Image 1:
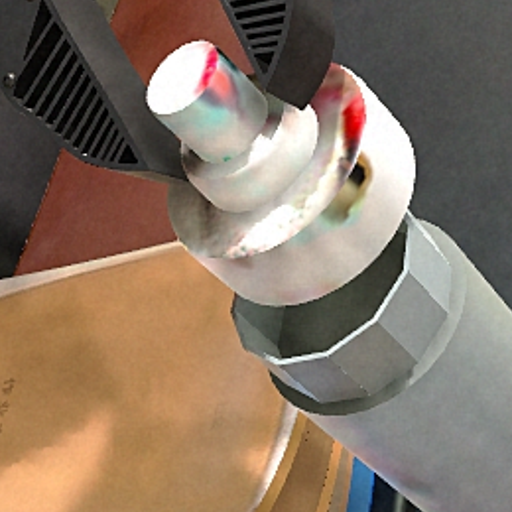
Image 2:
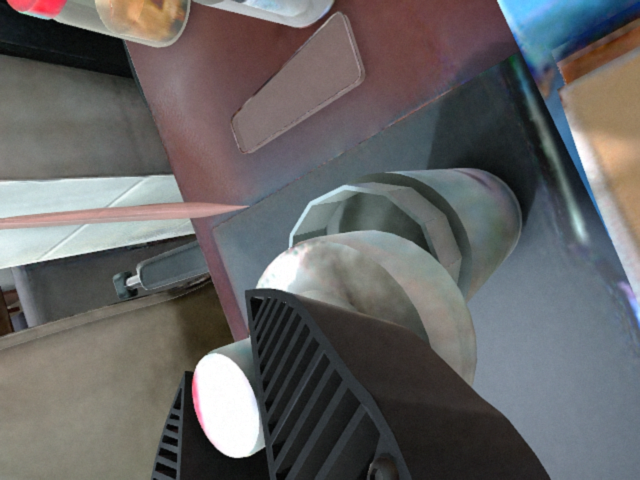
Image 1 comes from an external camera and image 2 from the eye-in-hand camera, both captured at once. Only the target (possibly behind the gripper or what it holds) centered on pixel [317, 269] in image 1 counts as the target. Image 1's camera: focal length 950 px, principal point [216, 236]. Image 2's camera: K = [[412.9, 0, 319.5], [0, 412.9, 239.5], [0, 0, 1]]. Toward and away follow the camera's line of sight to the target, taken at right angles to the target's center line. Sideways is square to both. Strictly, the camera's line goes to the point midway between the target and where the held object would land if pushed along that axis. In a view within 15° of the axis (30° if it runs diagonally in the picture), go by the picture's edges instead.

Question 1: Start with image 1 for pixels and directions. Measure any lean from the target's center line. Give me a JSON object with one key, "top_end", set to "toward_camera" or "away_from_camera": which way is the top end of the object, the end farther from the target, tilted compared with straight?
{"top_end": "toward_camera"}
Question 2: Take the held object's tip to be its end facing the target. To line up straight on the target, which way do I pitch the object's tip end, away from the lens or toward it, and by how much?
Toward the lens, 7°
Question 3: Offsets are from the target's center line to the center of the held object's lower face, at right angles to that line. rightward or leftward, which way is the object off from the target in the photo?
rightward
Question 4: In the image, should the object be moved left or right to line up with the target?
Left
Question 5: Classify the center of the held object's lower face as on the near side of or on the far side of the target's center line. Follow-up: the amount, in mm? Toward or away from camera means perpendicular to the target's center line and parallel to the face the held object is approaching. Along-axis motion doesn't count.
14.9 mm to the far side
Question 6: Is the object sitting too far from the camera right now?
Yes
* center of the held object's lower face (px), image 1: [307, 200]
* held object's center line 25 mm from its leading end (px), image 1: [255, 149]
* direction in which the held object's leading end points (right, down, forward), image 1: [0.58, 0.48, 0.66]
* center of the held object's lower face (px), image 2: [371, 333]
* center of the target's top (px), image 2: [355, 272]
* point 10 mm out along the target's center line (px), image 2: [339, 280]
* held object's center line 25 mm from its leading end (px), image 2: [319, 358]
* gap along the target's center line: 6.8 mm
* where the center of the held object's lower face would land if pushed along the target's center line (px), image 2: [381, 325]
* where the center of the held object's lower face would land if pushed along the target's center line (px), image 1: [321, 215]
